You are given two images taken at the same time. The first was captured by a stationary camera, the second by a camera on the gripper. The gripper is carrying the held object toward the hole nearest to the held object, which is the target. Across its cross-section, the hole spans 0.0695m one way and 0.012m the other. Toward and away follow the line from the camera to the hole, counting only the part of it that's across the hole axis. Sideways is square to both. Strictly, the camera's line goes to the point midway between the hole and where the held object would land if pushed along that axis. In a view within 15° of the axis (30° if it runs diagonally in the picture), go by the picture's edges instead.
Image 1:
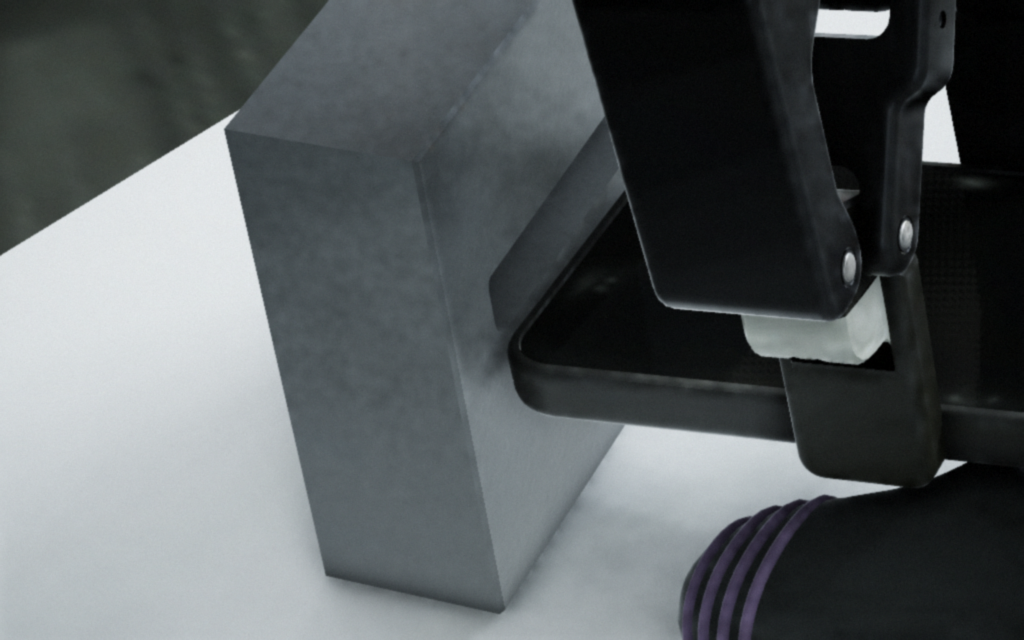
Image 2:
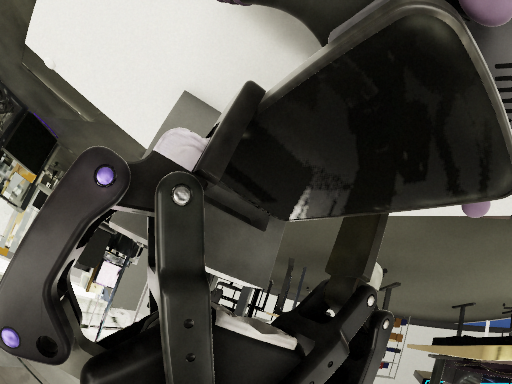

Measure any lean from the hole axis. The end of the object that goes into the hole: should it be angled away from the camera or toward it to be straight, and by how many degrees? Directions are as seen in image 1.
Toward the camera, 3.2°
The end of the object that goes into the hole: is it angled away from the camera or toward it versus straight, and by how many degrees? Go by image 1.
Away from the camera, 3.2°
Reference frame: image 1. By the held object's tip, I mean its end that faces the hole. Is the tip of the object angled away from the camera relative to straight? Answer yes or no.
yes
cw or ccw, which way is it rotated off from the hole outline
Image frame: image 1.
cw
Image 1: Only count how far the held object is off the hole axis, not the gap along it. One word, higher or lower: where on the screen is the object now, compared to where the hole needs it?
lower
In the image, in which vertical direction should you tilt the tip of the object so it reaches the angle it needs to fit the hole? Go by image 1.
Up
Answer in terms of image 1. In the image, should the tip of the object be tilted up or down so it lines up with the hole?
up
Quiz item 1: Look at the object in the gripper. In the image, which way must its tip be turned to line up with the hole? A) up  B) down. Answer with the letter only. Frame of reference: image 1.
A
